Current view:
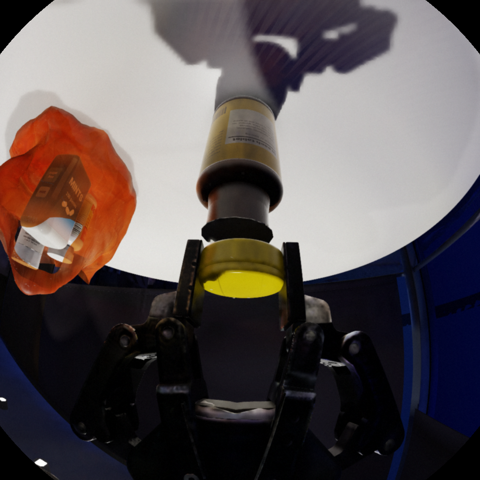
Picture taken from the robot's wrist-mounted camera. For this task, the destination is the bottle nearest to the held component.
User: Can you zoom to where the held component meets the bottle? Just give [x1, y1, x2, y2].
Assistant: [170, 190, 330, 350]
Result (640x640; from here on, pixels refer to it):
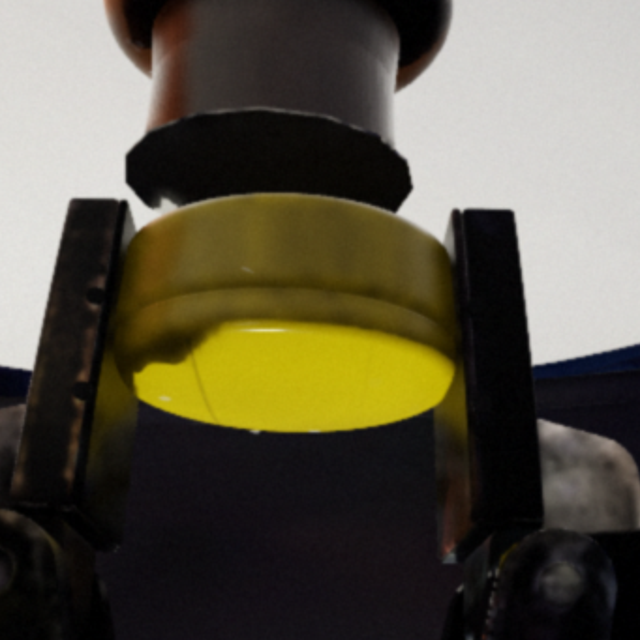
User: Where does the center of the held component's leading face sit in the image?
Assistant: (288, 277)
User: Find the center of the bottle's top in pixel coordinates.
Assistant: (267, 186)
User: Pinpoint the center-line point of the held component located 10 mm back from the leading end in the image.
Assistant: (285, 354)
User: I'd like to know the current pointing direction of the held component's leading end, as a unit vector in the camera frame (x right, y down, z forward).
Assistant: [0.04, -0.86, 0.51]
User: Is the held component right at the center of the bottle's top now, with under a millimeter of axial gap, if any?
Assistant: No
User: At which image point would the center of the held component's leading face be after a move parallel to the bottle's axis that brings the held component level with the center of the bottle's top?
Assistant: (291, 188)
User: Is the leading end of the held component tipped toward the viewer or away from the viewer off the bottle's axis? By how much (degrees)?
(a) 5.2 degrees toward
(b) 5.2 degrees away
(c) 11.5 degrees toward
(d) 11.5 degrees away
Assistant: b
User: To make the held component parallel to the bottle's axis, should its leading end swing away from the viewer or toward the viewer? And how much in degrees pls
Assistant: 5.2 degrees toward
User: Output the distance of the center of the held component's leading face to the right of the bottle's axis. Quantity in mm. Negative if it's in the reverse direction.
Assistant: 3.0
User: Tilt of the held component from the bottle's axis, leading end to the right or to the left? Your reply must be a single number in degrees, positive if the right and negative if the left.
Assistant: 0.2
